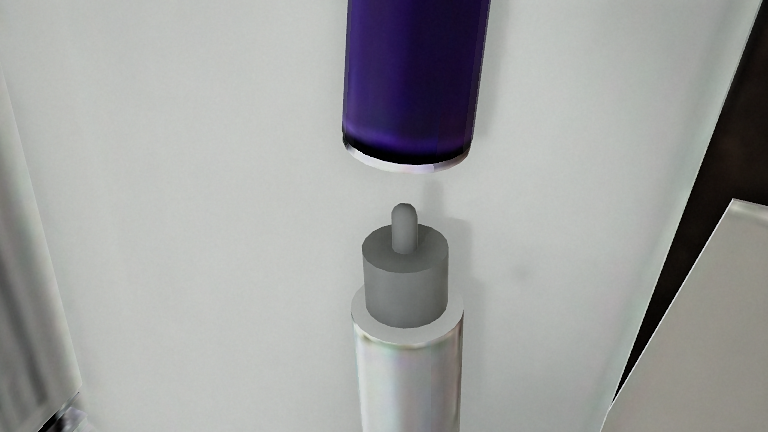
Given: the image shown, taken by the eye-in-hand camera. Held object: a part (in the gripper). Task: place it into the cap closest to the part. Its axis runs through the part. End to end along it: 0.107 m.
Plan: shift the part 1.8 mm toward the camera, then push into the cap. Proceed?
Not yet. That move goes the wrong way. Swing the part's tail end 5.8° left, pivoting on its leading end. Move the part 1.8 mm away from the camera. Then slide it straight in.
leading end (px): (403, 204)
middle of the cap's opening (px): (406, 140)
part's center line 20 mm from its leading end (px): (407, 347)
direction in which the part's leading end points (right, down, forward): [-0.04, -0.84, -0.54]
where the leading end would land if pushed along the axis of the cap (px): (409, 149)
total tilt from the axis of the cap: 6.1°
